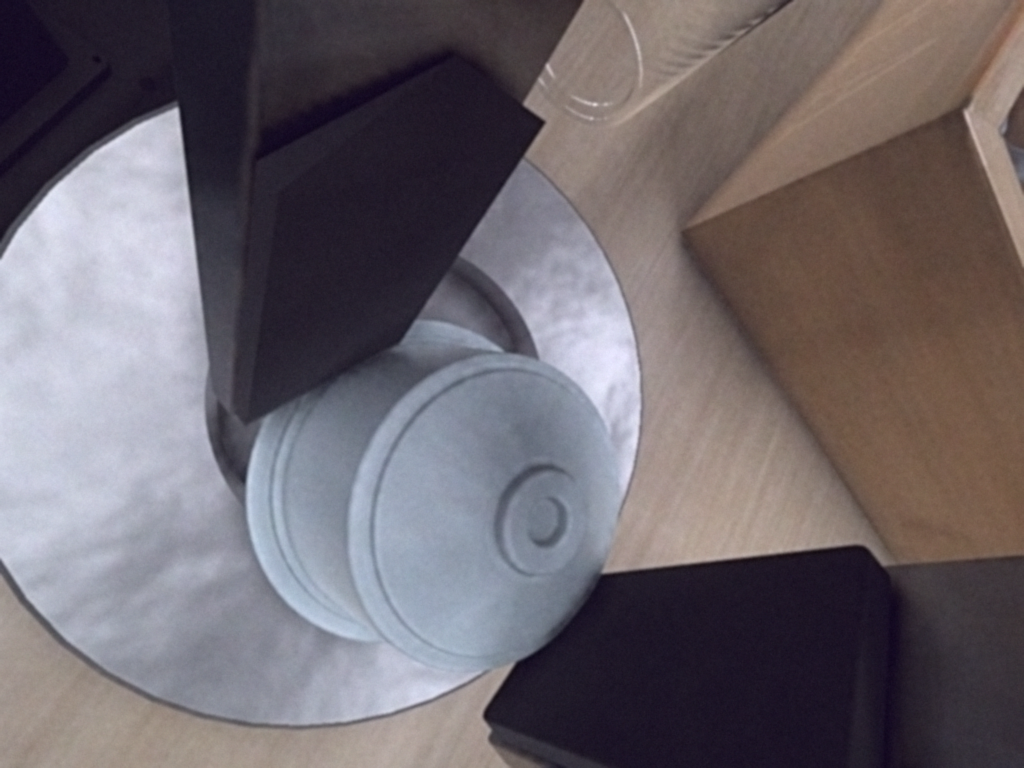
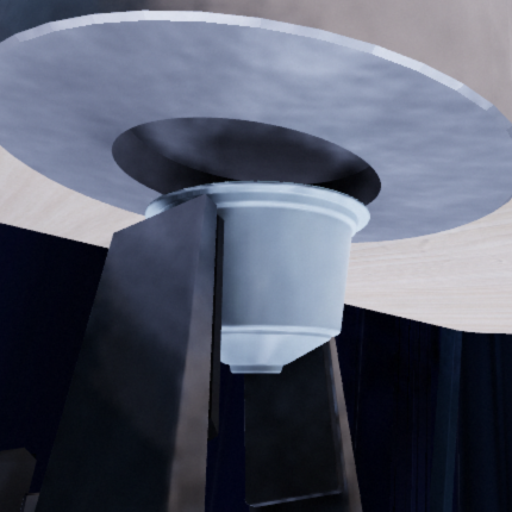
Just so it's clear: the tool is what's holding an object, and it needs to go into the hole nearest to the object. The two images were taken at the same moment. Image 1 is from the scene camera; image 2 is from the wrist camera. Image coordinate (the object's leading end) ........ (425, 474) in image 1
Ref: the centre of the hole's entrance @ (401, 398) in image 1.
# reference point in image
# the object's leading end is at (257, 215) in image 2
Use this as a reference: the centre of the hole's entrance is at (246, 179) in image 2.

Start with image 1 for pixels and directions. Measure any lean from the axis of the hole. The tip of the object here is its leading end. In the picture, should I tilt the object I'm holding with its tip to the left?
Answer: No

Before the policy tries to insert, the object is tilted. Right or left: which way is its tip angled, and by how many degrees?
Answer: Left, 7 degrees

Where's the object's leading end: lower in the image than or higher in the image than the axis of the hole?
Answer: lower

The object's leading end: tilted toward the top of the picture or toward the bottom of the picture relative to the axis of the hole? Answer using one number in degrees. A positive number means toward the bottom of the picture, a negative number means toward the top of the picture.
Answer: +1
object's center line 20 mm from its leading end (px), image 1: (478, 495)
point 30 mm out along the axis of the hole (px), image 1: (449, 401)
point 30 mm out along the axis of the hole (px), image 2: (225, 315)
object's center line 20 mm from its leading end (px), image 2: (256, 297)
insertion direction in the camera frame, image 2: [0.13, -0.92, 0.36]
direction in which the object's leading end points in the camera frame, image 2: [0.00, -0.93, 0.37]
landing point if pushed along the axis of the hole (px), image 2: (260, 199)
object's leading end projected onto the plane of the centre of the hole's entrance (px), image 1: (420, 471)
